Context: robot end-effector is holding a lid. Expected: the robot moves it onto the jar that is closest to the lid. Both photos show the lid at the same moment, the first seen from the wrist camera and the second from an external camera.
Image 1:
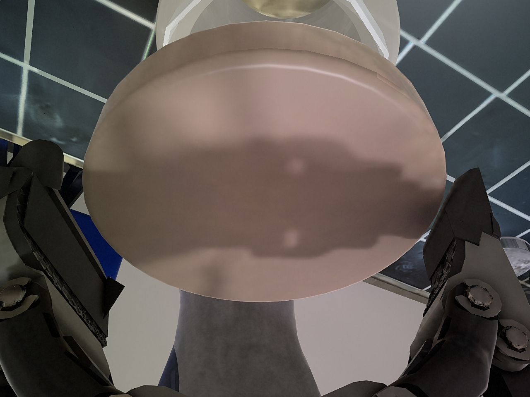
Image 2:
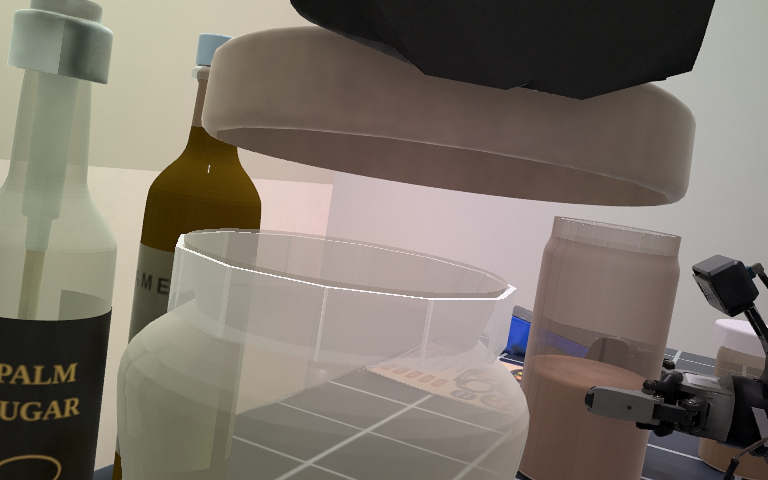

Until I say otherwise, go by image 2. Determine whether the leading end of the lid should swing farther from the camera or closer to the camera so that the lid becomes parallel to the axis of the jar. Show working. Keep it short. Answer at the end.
If it were straight, the lid would be seen about 90° from end-on
It's seen about 95° from end-on
Its tail end leans 95 - 90 = 5° farther from the camera, so its leading end points closer to the camera
So: Farther
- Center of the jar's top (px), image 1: (271, 96)
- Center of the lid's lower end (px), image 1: (264, 179)
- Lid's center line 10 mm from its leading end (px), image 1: (265, 201)
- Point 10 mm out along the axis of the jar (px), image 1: (269, 113)
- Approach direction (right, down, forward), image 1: [0.07, -0.73, 0.68]
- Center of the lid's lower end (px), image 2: (437, 172)
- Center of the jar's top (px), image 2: (347, 260)
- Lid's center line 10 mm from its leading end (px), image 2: (444, 129)
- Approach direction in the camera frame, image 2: [-0.15, 0.98, 0.10]
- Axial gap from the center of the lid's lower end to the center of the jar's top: 23.1 mm
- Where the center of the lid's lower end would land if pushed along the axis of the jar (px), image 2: (421, 271)
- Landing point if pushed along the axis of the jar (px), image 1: (268, 136)
